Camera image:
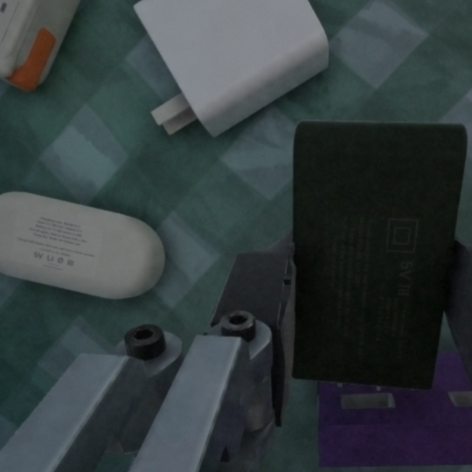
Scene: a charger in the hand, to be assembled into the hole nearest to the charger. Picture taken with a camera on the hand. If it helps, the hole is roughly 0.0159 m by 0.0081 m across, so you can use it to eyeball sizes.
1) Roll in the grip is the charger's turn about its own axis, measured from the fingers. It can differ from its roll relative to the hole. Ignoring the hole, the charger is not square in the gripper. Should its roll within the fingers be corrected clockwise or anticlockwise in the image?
Anticlockwise

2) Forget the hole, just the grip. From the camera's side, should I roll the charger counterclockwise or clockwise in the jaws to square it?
counterclockwise

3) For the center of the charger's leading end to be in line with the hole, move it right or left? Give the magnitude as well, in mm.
3 mm right

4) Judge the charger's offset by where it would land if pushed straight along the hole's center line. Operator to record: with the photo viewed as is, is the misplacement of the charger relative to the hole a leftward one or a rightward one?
Leftward

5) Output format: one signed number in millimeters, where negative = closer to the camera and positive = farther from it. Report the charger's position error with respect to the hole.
-3

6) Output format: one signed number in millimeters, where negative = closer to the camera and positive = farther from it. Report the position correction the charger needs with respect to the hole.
3

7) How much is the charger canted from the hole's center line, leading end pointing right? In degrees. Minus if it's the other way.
-3

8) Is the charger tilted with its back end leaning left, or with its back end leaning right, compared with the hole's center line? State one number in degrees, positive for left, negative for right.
-3
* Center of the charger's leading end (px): (359, 384)
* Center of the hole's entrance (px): (367, 400)
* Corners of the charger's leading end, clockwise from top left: (338, 378), (380, 381), (380, 391), (337, 387)
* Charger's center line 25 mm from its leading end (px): (364, 315)
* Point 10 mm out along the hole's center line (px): (367, 375)
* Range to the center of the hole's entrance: 15.6 cm
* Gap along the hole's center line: 8 mm
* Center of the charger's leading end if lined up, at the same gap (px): (367, 381)
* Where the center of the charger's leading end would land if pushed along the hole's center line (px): (359, 404)
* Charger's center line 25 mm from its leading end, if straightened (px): (359, 314)
